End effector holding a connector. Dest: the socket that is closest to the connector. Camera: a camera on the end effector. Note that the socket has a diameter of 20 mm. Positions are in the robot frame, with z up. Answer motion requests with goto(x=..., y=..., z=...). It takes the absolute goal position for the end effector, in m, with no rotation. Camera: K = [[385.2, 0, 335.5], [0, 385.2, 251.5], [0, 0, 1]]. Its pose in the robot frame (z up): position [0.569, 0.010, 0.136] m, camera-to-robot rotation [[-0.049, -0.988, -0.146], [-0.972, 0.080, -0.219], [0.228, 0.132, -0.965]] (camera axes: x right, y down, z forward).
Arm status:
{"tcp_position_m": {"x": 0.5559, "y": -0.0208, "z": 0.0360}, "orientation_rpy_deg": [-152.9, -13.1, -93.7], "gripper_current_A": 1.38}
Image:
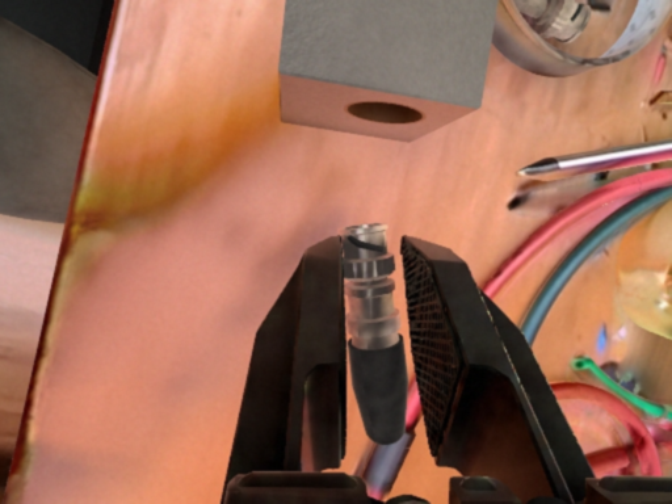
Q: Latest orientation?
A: [-152.9, -13.1, -93.7]
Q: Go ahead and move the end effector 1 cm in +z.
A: goto(x=0.5559, y=-0.0208, z=0.0460)
